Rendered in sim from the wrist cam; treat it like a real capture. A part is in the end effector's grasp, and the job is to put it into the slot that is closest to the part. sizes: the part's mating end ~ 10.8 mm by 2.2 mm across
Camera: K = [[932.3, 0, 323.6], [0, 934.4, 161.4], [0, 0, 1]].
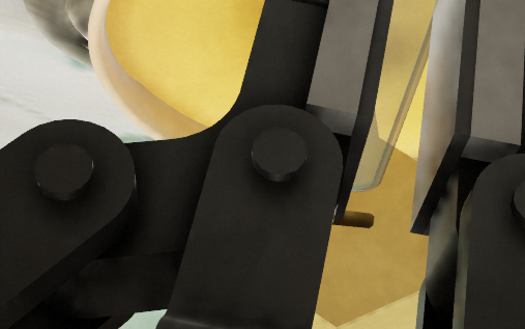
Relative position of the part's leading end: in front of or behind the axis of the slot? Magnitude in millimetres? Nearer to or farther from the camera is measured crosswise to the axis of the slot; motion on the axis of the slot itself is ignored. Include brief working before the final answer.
Leading end at (348, 189), slot at (344, 218)
Gap along the axis ≈ 15.6 mm
Pushed straight in, it lands at (343, 225)
Its miss has a component of 7.2 px toward the viewer
Scale that way ≈ 4.38 px/mm
Offset = 7.2 / 4.38 = 1.6 mm
So: in front, 1.6 mm
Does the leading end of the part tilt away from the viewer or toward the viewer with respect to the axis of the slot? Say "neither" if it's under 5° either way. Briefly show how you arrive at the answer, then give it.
Leading end at (348, 189)
50 mm back along its center line: (396, 39)
If it were straight, that would be at (373, 29)
The difference has a component of 6.0 px toward the viewer
At about 5.56 px/mm, that's 6.0 / 5.56 = 1.1 mm
Its tail end leans asin(1.1 / 50) = 1° that way, so its leading end points away from the viewer
So: neither
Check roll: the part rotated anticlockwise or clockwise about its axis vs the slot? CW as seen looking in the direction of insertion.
anticlockwise
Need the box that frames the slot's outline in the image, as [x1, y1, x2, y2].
[315, 208, 374, 228]
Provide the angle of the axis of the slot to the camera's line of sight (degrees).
26°
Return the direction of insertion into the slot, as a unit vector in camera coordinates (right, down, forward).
[-0.05, 0.49, 0.87]
